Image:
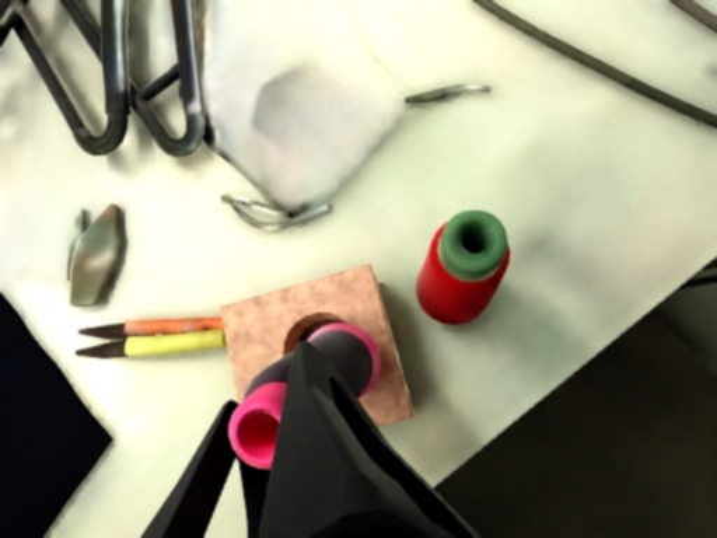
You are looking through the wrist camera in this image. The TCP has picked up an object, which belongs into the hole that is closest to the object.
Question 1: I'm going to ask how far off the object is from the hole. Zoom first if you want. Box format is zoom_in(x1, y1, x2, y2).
zoom_in(170, 200, 480, 510)
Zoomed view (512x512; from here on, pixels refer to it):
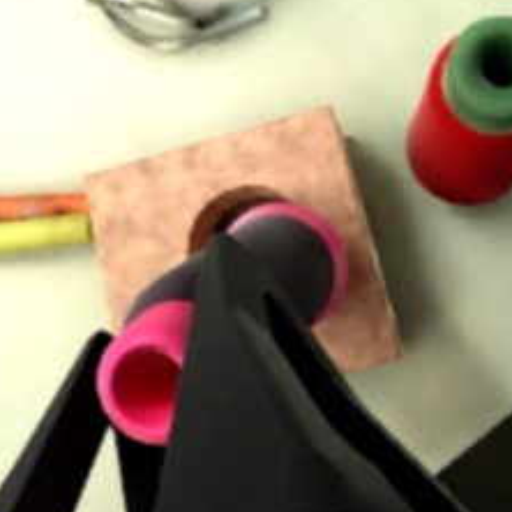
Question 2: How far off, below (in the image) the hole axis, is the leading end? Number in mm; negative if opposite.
7
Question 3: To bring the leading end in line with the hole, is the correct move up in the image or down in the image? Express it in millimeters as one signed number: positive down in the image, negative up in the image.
-7
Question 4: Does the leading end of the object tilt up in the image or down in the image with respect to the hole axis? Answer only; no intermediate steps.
up
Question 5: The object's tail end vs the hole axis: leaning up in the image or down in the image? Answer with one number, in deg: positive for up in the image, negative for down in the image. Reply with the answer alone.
-12
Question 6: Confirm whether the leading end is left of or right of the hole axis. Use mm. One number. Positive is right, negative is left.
13
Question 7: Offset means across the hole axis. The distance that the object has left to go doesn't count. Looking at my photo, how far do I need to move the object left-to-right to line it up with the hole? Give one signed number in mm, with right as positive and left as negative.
-13 mm
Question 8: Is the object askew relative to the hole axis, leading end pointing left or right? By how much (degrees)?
right, 3 degrees
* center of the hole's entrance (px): (249, 246)
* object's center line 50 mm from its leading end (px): (240, 302)
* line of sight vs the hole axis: 12 degrees
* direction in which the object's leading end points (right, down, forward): [0.17, 0.02, 0.99]
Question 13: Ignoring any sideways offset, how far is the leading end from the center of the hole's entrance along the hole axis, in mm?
Hard to tell from nearly end-on: roughly 7 to 34 mm. A side view would help.
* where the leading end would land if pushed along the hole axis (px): (289, 268)
